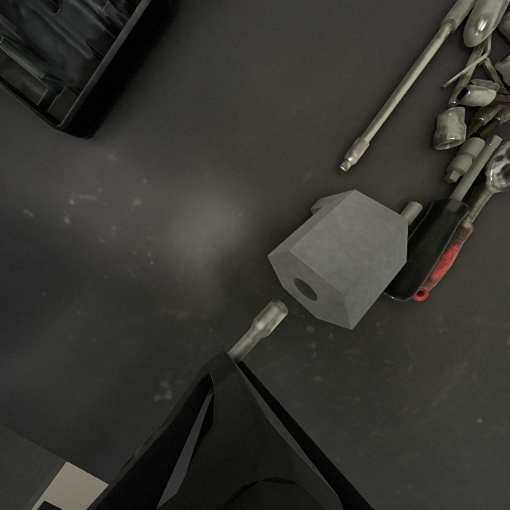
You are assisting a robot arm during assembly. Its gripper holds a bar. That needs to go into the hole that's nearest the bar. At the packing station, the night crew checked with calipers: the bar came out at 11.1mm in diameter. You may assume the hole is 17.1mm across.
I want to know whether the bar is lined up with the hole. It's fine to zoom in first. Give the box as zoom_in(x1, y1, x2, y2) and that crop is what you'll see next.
zoom_in(240, 240, 360, 360)
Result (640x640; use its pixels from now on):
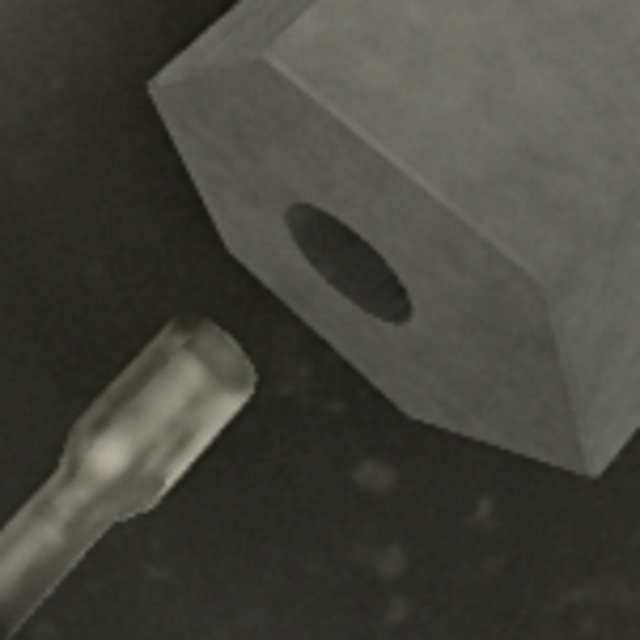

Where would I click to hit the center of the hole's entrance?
(346, 263)

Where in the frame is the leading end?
(221, 345)

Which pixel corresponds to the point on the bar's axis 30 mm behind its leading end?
(20, 566)

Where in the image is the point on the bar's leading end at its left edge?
(182, 308)

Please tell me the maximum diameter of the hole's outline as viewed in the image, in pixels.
169 px

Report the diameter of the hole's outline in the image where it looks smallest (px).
57 px

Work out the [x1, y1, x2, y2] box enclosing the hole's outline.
[284, 202, 413, 324]

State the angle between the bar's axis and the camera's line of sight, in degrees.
74 degrees

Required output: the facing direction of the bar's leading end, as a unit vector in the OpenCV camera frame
[0.69, -0.63, 0.35]

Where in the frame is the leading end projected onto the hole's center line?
(250, 362)

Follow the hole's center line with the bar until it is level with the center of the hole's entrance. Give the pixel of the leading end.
(314, 251)

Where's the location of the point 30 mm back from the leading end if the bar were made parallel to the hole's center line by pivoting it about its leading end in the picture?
(11, 557)
